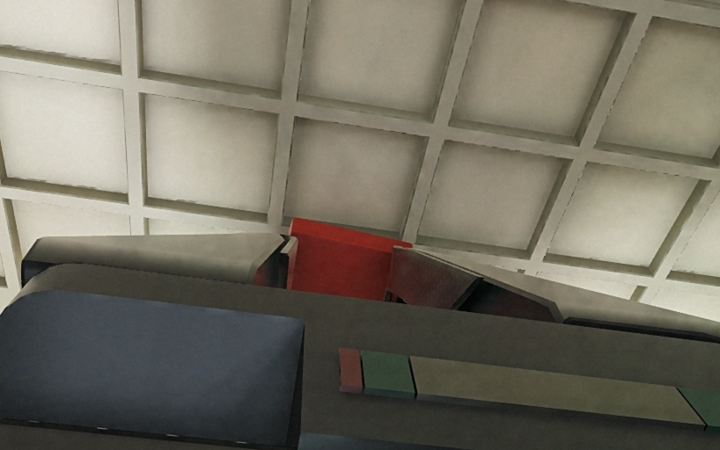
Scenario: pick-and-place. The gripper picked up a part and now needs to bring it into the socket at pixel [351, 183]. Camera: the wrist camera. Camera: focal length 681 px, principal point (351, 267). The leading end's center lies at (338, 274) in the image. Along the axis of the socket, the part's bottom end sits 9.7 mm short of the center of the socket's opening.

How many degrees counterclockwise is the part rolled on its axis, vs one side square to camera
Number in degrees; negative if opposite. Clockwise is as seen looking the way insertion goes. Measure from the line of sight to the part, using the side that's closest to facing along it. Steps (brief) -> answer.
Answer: Across its leading end, its midline runs from (280, 261) to (394, 286)
Square to the camera, that would run from (278, 272) to (397, 275)
So it's rolled about 14° clockwise
Answer: -14
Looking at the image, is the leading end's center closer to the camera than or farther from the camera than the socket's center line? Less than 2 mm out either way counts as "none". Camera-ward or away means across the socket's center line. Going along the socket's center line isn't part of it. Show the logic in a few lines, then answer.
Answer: Leading end at (338, 274), socket at (351, 183)
Gap along the axis ≈ 9.7 mm
Pushed straight in, it lands at (339, 245)
Its miss has a component of 62.5 px farther from the camera
Scale that way ≈ 3.77 px/mm
Offset = 62.5 / 3.77 = 16.6 mm
Answer: Farther
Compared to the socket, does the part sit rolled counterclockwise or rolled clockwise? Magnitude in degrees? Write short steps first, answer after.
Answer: Across its leading end, its midline runs from (280, 261) to (394, 286)
Matched to the socket, that would run from (279, 266) to (396, 281)
So it's rolled about 6° clockwise
Answer: 6° clockwise
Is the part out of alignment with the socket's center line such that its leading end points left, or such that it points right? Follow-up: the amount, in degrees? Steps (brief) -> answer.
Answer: Leading end at (338, 274)
10 mm back along its center line: (337, 306)
If it were straight, that would be at (336, 306)
The difference has a component of 0.4 px right
At about 4.97 px/mm, that's 0.4 / 4.97 = 0.1 mm
Its rear end leans asin(0.1 / 10) = 1° that way, so its leading end points left
Answer: 1° left
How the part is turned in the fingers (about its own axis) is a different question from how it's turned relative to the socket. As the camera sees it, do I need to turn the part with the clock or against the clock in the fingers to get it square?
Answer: against
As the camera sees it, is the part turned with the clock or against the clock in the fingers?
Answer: with
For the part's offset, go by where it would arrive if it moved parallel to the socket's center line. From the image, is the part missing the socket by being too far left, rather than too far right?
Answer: Yes
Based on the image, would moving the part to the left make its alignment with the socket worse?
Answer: Yes
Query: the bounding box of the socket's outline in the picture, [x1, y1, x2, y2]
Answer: [281, 116, 428, 241]
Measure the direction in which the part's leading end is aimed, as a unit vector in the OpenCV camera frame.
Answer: [0.01, -0.66, 0.75]
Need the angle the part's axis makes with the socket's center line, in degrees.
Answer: 1
